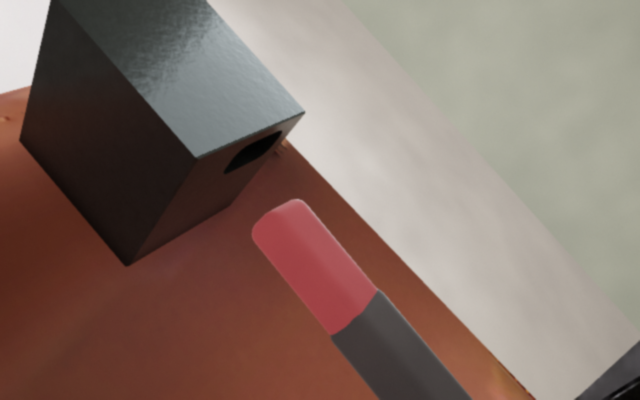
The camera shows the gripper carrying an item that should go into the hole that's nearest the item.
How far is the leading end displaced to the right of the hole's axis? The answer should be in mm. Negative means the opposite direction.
-7.3
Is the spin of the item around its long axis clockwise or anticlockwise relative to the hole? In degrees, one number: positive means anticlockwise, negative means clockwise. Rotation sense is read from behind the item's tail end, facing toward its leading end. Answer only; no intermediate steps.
-9
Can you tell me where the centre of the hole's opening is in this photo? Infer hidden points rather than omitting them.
[253, 151]
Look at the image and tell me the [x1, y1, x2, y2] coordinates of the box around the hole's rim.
[223, 130, 281, 174]
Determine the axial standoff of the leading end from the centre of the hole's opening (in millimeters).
16.4
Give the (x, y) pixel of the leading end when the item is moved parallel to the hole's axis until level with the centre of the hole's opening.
[234, 168]
